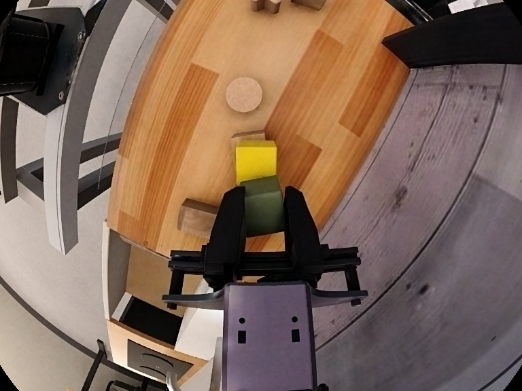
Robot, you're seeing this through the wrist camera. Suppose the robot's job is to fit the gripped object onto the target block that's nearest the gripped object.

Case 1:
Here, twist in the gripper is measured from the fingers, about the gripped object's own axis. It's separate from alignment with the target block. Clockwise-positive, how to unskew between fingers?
+10°
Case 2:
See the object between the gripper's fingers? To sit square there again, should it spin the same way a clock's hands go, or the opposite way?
It should spin the same way as a clock's hands, by 10°.
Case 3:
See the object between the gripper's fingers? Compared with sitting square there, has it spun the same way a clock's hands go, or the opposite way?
It has spun the opposite way to a clock's hands, by 10°.
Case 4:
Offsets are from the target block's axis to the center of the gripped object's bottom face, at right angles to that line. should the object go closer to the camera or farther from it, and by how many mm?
closer to the camera, 20.1 mm
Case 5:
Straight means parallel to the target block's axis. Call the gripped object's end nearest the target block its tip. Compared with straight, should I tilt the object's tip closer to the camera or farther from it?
Farther from the camera.
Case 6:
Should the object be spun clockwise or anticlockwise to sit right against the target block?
clockwise
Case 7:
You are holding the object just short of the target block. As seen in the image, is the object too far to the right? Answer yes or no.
Yes
